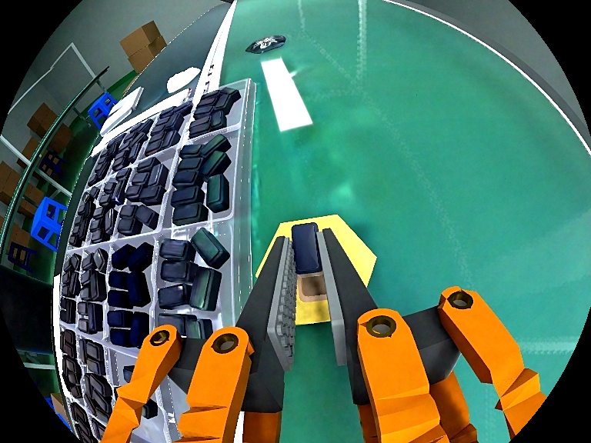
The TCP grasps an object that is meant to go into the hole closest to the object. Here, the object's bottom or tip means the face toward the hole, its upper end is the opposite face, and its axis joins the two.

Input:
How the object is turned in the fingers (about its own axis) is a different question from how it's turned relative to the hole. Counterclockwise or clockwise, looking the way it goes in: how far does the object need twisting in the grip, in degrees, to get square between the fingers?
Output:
counterclockwise, 2 degrees
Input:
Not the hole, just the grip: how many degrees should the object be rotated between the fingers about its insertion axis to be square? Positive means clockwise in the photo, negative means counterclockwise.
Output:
-2°
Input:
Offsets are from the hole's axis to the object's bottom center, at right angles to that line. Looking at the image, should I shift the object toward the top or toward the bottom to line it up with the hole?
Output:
Shift it toward the bottom of the image.
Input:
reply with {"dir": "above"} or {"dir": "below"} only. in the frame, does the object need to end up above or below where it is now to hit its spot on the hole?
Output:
{"dir": "below"}
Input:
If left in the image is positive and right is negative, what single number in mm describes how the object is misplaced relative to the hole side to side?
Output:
+3.7 mm
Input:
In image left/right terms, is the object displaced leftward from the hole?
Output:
Yes
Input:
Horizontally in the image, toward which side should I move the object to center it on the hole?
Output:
The right.
